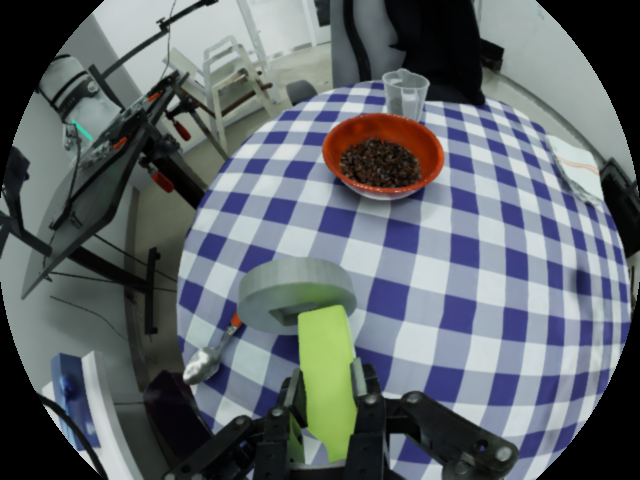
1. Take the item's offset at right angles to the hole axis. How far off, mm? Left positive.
-20 mm
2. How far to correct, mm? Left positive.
20 mm
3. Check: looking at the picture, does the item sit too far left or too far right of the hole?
Too far right
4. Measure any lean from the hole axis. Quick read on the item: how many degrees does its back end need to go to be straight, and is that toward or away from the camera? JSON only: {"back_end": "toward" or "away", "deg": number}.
{"back_end": "away", "deg": 5.0}
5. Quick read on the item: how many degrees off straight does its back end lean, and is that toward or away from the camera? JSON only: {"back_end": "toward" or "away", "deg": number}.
{"back_end": "toward", "deg": 5.0}
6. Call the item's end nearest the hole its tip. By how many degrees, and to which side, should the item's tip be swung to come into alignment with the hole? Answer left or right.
2.5 degrees, left
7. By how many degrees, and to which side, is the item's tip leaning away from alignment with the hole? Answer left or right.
2.5 degrees, right
